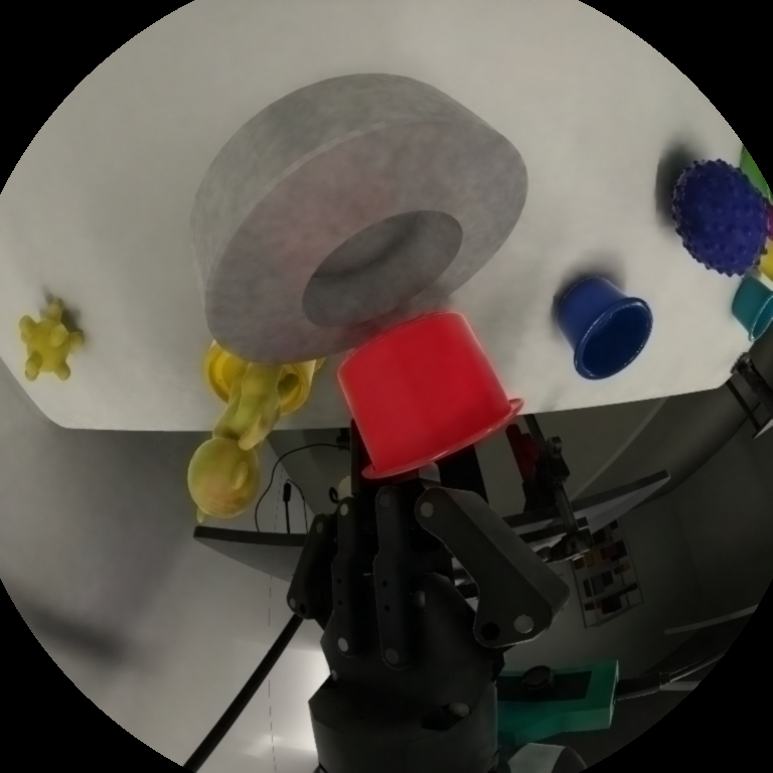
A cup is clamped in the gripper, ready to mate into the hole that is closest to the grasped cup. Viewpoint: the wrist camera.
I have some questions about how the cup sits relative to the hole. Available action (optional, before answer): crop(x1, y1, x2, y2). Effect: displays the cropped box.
crop(210, 70, 650, 510)
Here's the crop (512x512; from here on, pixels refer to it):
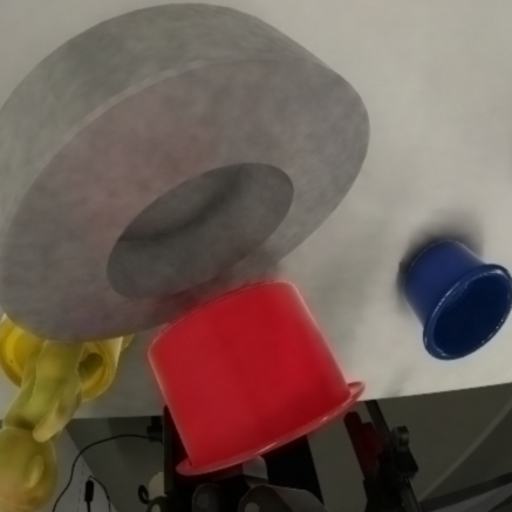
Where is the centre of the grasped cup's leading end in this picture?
[220, 317]
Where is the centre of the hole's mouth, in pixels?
[205, 240]
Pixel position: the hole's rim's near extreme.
[177, 185]
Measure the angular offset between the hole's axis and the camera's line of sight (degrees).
63°
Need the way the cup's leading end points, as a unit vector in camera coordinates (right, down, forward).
[-0.41, -0.90, 0.11]
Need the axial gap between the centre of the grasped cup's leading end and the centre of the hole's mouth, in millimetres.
16 mm
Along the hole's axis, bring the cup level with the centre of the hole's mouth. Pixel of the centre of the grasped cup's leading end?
[199, 281]
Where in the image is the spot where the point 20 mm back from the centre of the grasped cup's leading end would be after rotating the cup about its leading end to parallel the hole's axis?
[247, 367]
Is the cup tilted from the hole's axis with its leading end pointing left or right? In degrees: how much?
right, 4°
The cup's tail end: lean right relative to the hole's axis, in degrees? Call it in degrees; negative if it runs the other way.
-4
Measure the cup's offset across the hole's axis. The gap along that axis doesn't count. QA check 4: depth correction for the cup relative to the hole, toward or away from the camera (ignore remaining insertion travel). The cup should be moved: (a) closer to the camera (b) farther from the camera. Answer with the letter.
a
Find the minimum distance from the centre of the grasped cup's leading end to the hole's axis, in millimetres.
28 mm
